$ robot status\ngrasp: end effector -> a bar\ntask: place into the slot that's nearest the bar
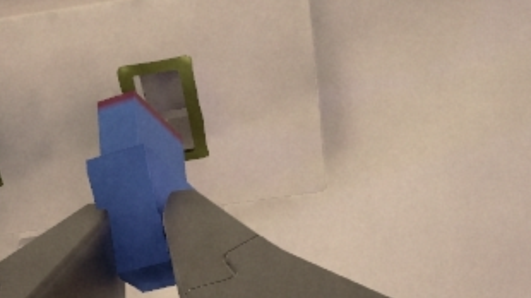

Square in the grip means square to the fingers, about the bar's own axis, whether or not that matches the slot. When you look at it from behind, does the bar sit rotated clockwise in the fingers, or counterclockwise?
counterclockwise
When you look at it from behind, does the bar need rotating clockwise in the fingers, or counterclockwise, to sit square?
clockwise
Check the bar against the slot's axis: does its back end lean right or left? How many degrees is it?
2° right
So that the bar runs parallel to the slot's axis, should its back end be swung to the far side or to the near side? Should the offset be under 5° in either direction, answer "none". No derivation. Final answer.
Near side
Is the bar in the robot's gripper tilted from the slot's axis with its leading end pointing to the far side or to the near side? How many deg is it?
16° to the near side
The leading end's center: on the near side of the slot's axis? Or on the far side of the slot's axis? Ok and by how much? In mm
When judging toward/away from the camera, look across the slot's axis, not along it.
4.3 mm to the near side
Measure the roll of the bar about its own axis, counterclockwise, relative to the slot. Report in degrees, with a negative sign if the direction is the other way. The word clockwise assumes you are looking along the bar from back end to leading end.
17
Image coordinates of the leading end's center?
(140, 119)
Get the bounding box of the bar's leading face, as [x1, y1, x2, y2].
[96, 90, 182, 147]
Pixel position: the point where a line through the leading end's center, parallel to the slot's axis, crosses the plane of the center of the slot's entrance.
(139, 97)
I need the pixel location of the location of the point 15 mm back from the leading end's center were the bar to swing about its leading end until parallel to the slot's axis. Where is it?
(144, 192)
